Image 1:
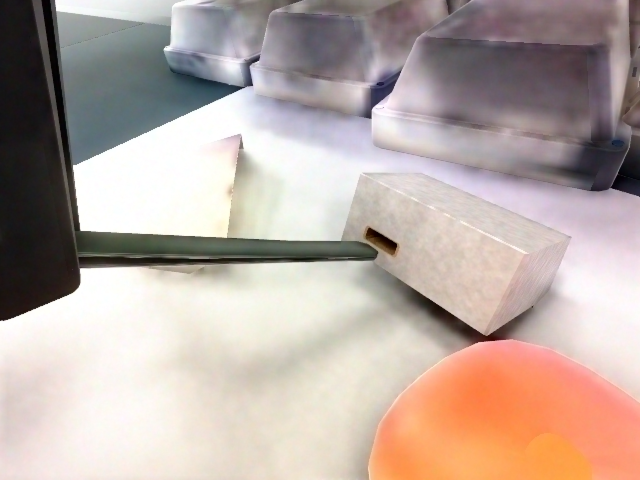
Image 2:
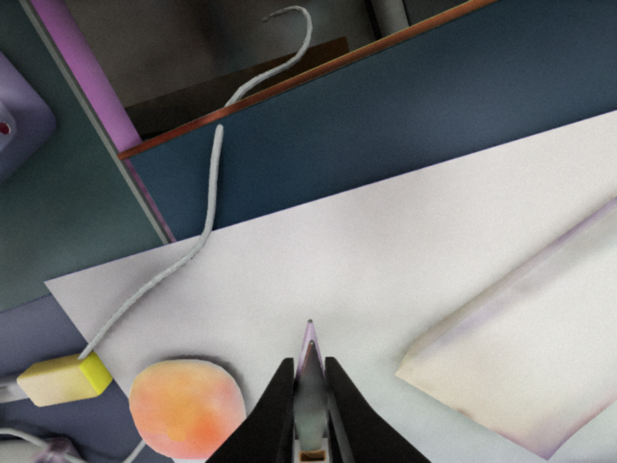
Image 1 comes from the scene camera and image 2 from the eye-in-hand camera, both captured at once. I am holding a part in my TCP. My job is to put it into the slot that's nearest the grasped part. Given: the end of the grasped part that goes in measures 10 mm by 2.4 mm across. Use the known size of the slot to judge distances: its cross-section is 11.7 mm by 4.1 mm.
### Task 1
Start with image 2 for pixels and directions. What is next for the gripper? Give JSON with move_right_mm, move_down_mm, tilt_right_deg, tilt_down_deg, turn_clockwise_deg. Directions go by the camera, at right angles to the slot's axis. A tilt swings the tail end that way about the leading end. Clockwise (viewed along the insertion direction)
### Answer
{"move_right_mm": 0.1, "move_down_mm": 2.8, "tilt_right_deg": -15, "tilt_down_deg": -1, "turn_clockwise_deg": 4}
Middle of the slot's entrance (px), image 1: (380, 241)
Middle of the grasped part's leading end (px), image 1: (372, 250)
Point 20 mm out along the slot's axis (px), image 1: (334, 249)
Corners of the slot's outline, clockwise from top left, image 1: (368, 226), (398, 244), (393, 256), (364, 238)
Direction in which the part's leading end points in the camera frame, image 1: [0.86, 0.02, 0.51]
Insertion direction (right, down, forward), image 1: [0.72, -0.12, 0.68]
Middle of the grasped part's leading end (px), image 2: (310, 448)
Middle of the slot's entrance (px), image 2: (312, 456)
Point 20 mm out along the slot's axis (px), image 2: (300, 448)
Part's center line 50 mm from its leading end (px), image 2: (310, 424)
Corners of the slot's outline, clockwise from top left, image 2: (300, 451), (324, 450), (324, 460), (300, 461)
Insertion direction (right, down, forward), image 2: [0.26, 0.65, 0.71]
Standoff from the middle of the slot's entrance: 3.0 mm
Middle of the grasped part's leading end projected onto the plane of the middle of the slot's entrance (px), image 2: (312, 449)
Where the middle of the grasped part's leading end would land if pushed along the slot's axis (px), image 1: (378, 249)

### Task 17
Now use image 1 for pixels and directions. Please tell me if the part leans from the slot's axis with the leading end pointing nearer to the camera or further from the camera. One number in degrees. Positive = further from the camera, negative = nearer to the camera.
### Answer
-12
